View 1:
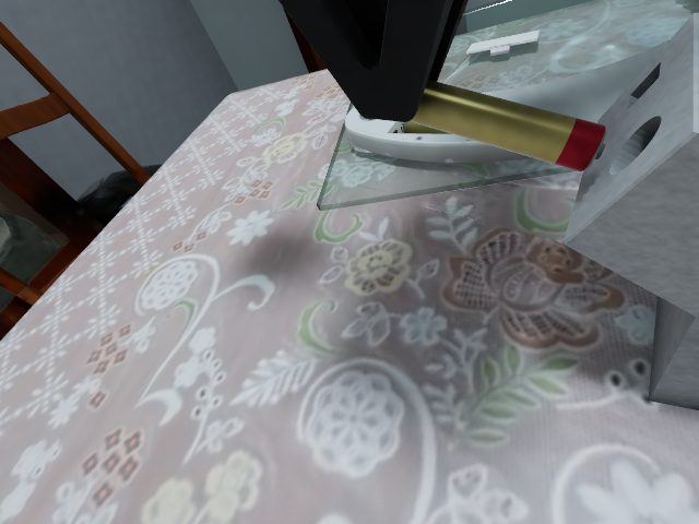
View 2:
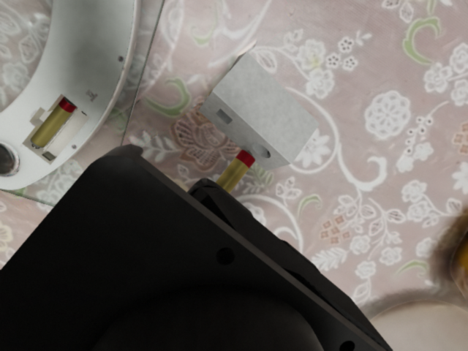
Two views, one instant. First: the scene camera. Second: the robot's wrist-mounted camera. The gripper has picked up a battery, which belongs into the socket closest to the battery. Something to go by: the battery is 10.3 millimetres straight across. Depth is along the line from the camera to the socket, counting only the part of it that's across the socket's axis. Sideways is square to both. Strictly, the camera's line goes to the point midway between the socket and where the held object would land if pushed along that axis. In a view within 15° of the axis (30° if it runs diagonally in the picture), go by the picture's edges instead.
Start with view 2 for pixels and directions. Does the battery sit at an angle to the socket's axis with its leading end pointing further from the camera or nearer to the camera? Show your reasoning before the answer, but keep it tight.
If it were straight, the battery would be seen about 67° from end-on
It's seen about 78° from end-on
Its tail end leans 78 - 67 = 11° further from the camera, so its leading end points nearer to the camera
So: nearer
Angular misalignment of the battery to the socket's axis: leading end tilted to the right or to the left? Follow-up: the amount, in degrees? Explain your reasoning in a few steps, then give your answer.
Leading end at (250, 152)
20 mm back along its center line: (228, 180)
If it were straight, that would be at (229, 179)
The difference has a component of 0.7 px to the left
At about 1.8 px/mm, that's 0.7 / 1.8 = 0.4 mm
Its tail end leans asin(0.4 / 20) = 1° that way, so its leading end points to the right
So: 1 deg right
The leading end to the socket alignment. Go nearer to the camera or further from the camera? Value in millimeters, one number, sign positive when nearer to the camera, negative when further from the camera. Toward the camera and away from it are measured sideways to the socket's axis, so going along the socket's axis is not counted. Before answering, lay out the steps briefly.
View 2: leading end at (250, 152), socket at (260, 150)
View 1: leading end at (601, 151), socket at (633, 146)
Let g be the gap along the axis, d the offset away from view 2's camera, and s the offset to the right in view 2
s ≈ -4.0 mm
In view 2 it looks 4.7 mm out along the axis: 0.91 g + 0.42 d + 0.01 s = 4.7
In view 1 it looks 3.6 mm across the axis (down is positive): 0.97 d + 0.23 s = 3.6
Solving: g = 3.1 mm, d = 4.7 mm
So: 4.7
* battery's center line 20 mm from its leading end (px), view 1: (510, 126)
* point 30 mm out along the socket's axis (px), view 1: (499, 79)
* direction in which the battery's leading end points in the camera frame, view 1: [0.88, 0.38, -0.28]
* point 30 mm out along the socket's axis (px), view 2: (229, 192)
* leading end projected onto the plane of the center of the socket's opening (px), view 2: (253, 148)
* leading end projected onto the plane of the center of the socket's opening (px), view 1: (614, 158)
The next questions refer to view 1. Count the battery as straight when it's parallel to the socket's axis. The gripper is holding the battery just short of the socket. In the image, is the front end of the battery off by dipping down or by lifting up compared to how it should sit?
up
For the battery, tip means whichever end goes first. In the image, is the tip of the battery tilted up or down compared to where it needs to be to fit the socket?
up
